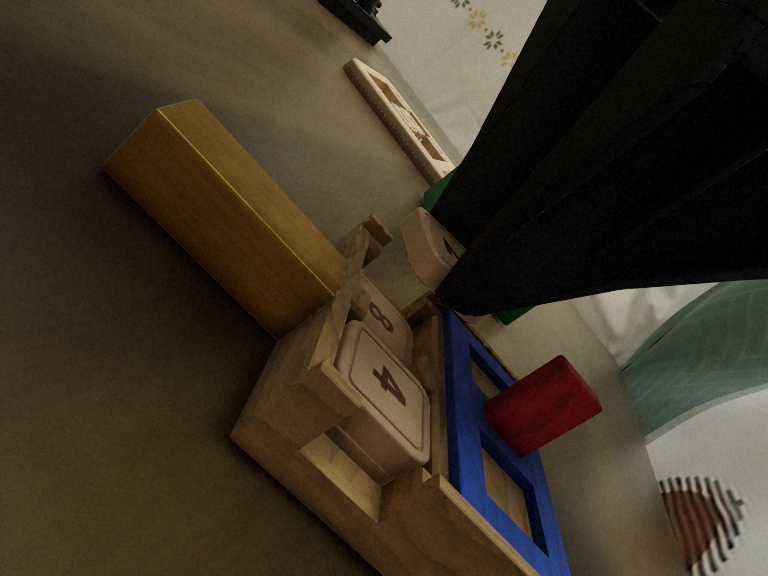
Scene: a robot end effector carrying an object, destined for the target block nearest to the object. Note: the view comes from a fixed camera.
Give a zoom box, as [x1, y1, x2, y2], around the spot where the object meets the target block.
[230, 140, 490, 400]
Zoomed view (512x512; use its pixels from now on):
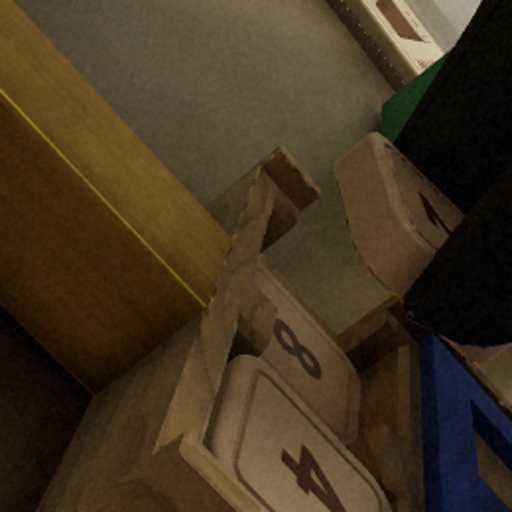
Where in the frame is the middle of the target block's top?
[298, 349]
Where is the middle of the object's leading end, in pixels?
[406, 263]
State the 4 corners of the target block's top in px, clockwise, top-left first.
[244, 241], [364, 372], [359, 470], [217, 321]
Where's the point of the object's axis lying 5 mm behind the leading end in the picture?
[434, 241]
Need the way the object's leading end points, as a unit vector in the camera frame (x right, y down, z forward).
[-0.73, 0.59, 0.34]
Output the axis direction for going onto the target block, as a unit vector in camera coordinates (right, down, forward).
[-0.76, 0.58, 0.31]
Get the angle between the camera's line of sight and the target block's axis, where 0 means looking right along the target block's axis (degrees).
70 deg
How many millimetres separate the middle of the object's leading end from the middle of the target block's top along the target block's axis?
19.8 mm
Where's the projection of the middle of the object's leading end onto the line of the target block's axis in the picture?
[407, 268]
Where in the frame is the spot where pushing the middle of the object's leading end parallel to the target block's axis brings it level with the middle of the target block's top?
[298, 343]
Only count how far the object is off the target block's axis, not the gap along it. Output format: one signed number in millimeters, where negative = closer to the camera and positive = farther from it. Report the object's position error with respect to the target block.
1.5
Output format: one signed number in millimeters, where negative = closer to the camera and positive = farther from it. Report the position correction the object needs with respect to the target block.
-1.5
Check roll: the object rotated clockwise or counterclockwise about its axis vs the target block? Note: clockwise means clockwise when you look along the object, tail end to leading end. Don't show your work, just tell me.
Counterclockwise
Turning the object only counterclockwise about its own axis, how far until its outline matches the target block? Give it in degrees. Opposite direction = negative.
-16
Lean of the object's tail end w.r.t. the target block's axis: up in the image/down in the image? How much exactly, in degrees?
Up, 1 deg
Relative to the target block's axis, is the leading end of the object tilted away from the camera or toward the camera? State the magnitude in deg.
Away, 1 deg
